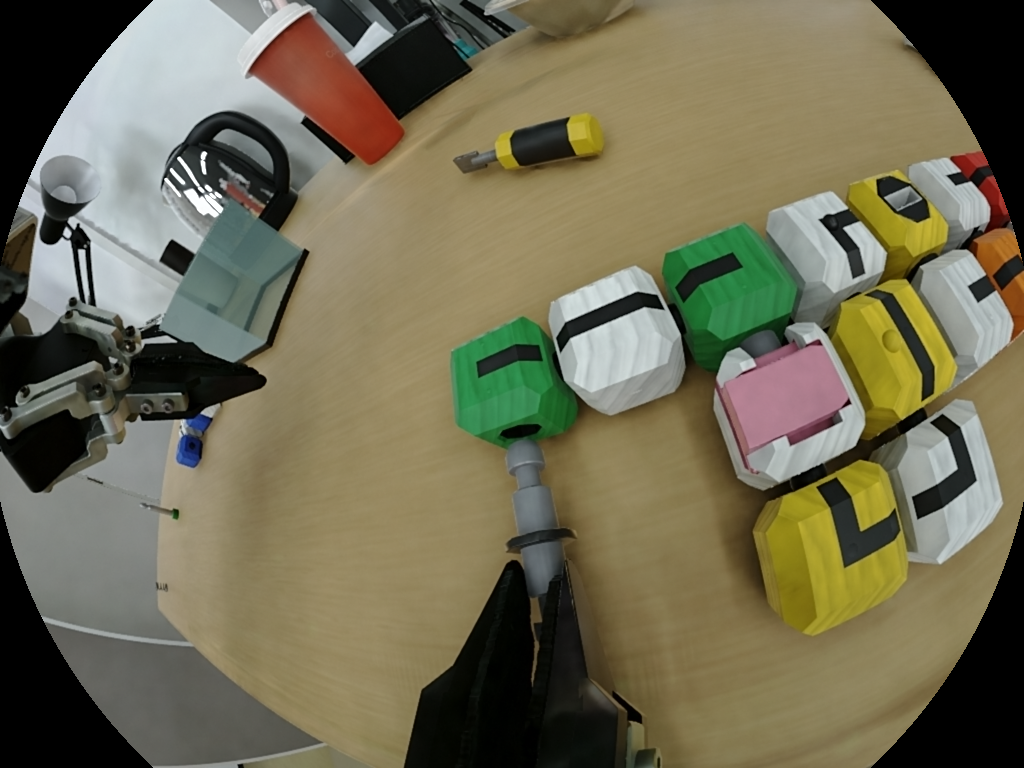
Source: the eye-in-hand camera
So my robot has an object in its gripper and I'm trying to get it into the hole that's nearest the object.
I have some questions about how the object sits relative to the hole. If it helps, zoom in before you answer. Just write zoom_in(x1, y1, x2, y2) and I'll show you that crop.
zoom_in(440, 390, 630, 580)
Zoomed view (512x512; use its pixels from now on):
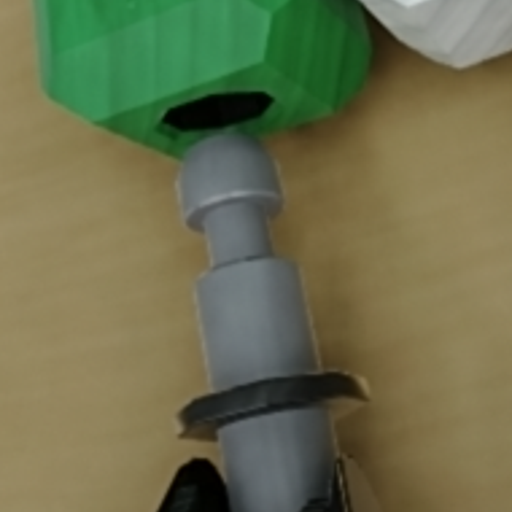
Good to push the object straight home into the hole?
No. Swing the object's rear end 8° away from the camera, pivoting on its leading end. Then push it straight in.
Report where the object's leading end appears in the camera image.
(222, 148)
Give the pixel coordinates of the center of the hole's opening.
(217, 116)
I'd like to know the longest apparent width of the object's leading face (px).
89 px
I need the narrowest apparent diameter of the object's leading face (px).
37 px
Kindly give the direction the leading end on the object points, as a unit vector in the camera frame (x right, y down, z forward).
[-0.15, -0.81, 0.57]
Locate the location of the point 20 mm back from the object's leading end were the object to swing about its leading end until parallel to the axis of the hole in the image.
(260, 350)
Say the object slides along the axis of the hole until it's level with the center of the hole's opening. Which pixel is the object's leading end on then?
(216, 117)
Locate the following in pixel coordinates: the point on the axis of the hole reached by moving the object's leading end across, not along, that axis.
(223, 148)
